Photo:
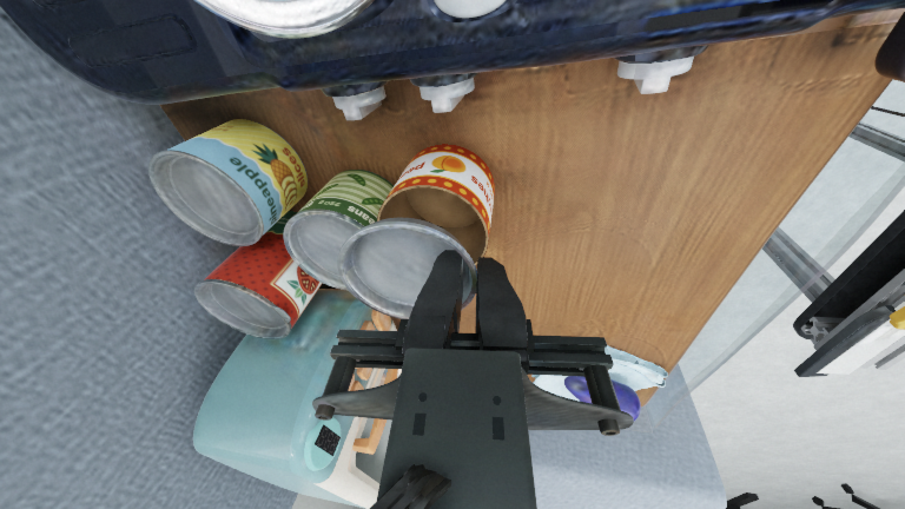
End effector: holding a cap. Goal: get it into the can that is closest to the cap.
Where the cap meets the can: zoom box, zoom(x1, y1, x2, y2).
zoom(310, 120, 550, 360)
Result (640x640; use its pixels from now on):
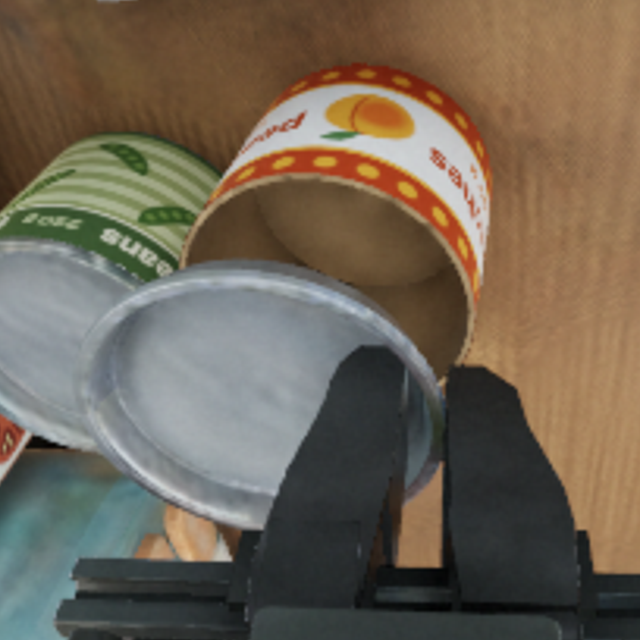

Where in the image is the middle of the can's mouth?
(324, 308)

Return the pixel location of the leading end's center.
(270, 390)

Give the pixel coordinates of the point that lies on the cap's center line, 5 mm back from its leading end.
(264, 409)

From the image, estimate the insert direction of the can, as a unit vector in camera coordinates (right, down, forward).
[0.17, -0.66, 0.73]

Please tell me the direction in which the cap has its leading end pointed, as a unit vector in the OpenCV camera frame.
[0.09, -0.68, 0.73]

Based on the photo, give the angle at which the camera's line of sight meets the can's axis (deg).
41 degrees

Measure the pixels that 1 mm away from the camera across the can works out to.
3.5

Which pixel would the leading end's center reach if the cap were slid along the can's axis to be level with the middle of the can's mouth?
(308, 293)

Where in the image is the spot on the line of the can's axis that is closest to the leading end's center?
(289, 406)

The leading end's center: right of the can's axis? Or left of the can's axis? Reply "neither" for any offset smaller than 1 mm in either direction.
Left

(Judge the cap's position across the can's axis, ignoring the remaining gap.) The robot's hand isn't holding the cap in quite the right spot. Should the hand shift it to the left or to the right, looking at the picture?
It should shift it to the right.

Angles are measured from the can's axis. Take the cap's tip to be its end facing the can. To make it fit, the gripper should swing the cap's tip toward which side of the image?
Right

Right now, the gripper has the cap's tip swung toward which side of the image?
Left

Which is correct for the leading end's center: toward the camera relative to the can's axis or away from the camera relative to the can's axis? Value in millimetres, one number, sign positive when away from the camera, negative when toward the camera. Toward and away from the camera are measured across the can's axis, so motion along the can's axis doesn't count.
-2.3
